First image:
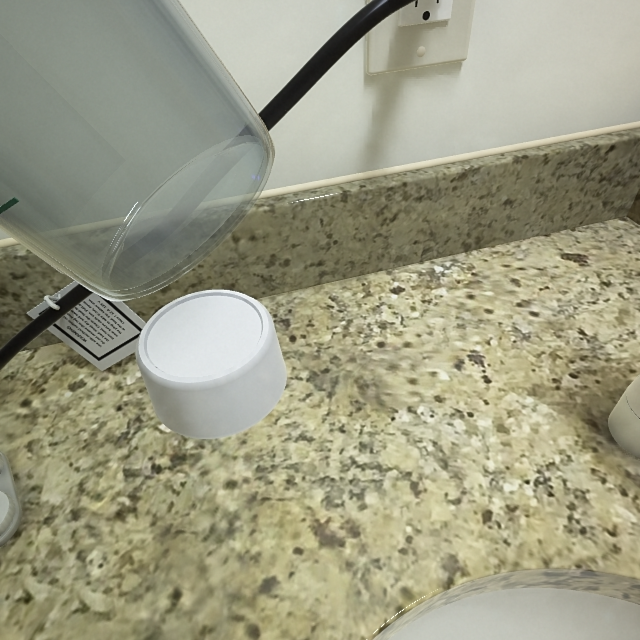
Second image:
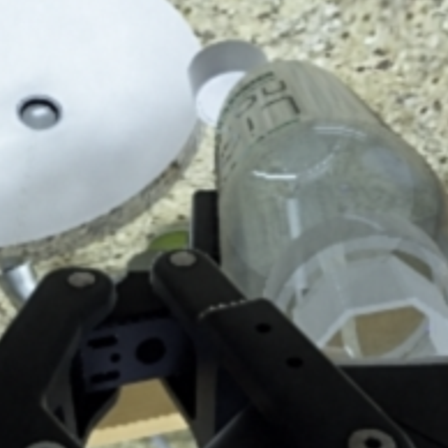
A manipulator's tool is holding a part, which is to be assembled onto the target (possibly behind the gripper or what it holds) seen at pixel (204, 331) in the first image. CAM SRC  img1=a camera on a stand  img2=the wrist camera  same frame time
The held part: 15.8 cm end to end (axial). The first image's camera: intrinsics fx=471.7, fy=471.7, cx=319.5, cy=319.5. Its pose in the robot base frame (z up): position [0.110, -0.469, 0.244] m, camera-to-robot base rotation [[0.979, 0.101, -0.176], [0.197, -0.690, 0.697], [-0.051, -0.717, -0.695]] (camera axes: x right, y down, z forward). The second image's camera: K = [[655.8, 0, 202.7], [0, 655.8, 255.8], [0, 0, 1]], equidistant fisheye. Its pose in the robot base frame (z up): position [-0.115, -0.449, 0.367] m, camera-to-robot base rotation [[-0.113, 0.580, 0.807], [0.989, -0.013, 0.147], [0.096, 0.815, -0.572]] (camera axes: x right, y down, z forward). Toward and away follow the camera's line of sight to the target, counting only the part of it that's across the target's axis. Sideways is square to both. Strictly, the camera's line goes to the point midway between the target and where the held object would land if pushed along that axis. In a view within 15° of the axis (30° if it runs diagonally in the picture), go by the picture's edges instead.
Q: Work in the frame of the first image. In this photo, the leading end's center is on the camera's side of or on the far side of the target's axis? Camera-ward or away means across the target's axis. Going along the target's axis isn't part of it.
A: far side

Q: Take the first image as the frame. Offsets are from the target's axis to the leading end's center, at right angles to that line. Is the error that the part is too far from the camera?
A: Yes

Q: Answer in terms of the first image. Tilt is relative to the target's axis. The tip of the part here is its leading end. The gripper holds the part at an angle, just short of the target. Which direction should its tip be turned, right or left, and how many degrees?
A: Left, 28 degrees

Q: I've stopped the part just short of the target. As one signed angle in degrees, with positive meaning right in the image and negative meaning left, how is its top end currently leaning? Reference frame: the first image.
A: -28°

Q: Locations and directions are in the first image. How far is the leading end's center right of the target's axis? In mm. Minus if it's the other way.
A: 3.8

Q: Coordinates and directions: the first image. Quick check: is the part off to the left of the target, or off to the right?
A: It's off to the right.
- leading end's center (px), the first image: [186, 214]
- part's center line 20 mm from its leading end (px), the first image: [121, 148]
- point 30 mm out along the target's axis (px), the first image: [171, 226]
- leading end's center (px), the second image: [287, 127]
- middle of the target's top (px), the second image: [234, 101]
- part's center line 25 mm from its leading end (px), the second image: [295, 145]
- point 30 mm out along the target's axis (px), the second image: [244, 152]
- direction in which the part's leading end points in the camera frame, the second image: [0.01, -0.45, 0.89]
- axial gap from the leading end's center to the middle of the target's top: 21.5 mm
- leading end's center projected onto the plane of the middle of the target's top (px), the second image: [278, 91]
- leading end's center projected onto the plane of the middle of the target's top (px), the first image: [205, 283]

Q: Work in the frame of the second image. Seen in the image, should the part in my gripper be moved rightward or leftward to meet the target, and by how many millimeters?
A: Leftward, 18.6 mm

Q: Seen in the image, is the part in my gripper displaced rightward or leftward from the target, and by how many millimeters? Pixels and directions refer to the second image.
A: Rightward, 18.6 mm
